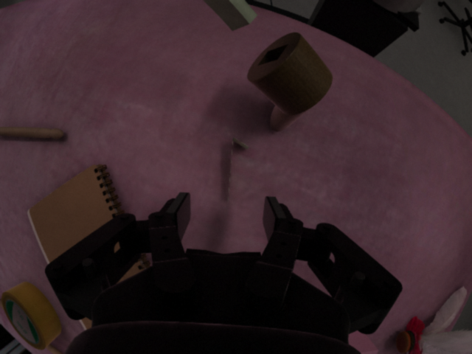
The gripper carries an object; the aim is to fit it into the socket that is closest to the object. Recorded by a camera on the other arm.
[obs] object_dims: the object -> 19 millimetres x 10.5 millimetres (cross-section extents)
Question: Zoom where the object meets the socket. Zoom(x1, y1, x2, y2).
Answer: zoom(200, 0, 320, 120)
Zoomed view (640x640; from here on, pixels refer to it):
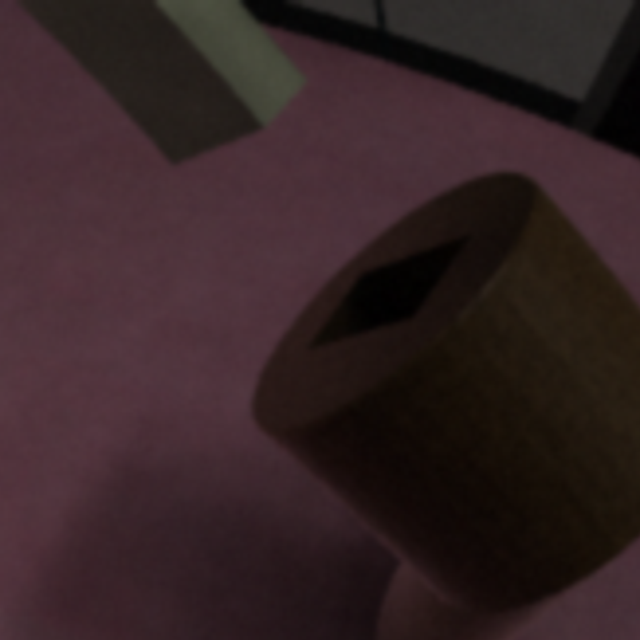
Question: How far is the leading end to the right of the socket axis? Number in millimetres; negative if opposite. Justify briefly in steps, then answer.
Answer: Leading end at [238, 123], socket at [385, 293]
Gap along the axis ≈ 29.2 mm
Pushed straight in, it lands at [403, 280]
Its miss has a component of 22.0 px to the right
Scale that way ≈ 7.55 px/mm
Offset = 22.0 / 7.55 = 2.9 mm
Answer: 2.9
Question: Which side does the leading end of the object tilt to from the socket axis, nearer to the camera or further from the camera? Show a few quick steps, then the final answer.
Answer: If it were straight, the object would be seen about 83° from end-on
It's seen about 77° from end-on
Its rear end leans 83 - 77 = 6° nearer to the camera, so its leading end points further from the camera
Answer: further
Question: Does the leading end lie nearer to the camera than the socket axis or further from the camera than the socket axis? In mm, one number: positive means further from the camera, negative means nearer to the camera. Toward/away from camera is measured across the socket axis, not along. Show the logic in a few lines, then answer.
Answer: Leading end at [238, 123], socket at [385, 293]
Gap along the axis ≈ 29.2 mm
Pushed straight in, it lands at [403, 280]
Its miss has a component of 2.8 px nearer to the camera
Scale that way ≈ 2.31 px/mm
Offset = 2.8 / 2.31 = 1.2 mm
Answer: -1.2
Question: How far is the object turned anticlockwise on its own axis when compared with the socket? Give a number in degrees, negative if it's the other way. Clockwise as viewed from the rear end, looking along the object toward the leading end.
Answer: 1
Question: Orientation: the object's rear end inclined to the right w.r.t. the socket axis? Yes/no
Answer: yes
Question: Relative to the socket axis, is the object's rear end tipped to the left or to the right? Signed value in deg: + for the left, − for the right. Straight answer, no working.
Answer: -5
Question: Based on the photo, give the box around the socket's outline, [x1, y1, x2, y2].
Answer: [305, 233, 472, 350]
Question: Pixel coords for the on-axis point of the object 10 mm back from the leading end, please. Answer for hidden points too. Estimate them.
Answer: [182, 65]
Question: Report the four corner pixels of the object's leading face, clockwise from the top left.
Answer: [214, 119], [308, 80], [265, 128], [173, 165]
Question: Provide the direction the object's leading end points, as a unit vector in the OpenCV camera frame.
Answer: [0.65, 0.42, 0.63]
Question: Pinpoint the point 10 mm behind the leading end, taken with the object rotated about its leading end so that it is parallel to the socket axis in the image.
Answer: [176, 70]
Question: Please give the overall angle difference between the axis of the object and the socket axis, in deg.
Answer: 8 degrees
